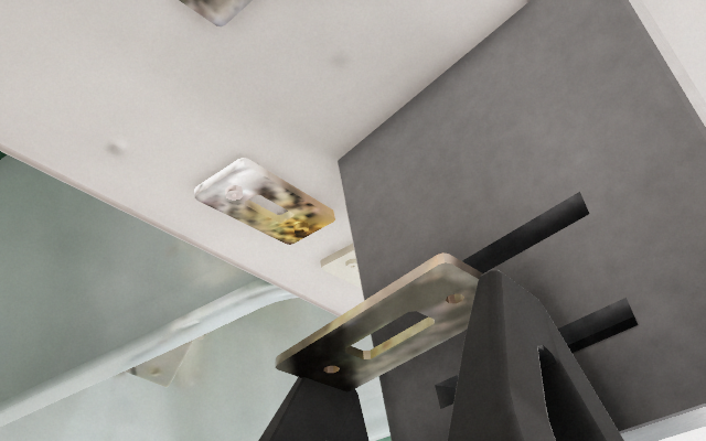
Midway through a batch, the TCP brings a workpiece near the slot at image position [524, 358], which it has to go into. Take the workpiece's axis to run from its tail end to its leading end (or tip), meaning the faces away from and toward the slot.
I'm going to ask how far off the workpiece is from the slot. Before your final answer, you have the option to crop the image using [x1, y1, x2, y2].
[286, 21, 706, 441]
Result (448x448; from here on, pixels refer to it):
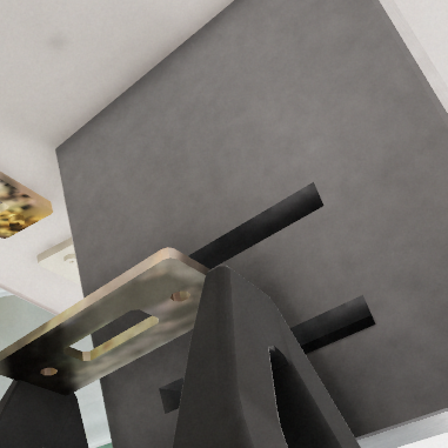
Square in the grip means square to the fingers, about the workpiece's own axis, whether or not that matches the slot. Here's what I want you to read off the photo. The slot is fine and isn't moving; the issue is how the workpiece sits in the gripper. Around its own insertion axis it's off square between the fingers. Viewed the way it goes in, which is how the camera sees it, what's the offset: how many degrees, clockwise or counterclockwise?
2 degrees counterclockwise
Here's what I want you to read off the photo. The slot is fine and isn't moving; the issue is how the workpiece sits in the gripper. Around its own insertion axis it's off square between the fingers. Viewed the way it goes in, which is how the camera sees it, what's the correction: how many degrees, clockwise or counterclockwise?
2 degrees clockwise
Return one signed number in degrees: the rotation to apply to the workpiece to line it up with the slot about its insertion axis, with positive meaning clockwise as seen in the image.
2
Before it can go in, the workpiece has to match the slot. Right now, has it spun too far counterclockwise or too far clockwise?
counterclockwise
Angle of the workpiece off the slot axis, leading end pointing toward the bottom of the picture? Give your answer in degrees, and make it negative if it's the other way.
+9
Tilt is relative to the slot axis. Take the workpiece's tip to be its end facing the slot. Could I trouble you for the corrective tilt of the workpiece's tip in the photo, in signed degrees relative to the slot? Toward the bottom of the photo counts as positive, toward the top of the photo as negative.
-9°
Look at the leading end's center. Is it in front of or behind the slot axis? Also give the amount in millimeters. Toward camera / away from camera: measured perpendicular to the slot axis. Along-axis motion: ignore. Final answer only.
9.5 mm behind
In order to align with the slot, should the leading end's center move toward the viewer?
Yes
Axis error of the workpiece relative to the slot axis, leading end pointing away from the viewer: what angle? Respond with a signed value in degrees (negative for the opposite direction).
-4
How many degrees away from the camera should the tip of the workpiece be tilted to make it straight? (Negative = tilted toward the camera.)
4°
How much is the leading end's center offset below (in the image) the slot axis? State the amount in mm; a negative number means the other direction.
+1.7
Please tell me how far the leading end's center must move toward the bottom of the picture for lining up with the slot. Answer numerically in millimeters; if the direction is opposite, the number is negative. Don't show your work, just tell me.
-1.7
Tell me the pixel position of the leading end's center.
(147, 348)
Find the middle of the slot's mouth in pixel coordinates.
(254, 360)
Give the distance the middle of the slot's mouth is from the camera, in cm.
14.1 cm
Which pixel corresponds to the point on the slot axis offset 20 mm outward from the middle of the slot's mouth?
(192, 347)
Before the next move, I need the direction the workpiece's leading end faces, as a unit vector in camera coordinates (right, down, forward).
[0.73, 0.40, 0.56]
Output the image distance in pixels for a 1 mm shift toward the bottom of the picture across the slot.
5.1
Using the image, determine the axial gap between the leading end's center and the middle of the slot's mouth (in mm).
21.4
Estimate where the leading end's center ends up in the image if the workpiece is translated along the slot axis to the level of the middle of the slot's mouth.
(214, 361)
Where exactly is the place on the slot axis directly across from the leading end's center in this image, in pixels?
(188, 346)
